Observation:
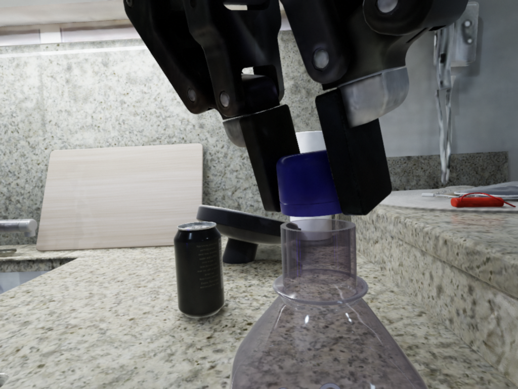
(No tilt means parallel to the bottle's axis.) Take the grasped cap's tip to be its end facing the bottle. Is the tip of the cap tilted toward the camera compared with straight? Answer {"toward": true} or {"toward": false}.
{"toward": false}
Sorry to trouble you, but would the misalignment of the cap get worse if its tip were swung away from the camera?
Yes
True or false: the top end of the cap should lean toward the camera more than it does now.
False
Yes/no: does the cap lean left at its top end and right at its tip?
yes
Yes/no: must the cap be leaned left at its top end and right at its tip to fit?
no
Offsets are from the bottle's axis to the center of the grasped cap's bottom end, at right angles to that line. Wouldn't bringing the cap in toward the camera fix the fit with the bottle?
Yes
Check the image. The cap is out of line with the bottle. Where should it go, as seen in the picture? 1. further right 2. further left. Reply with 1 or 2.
2
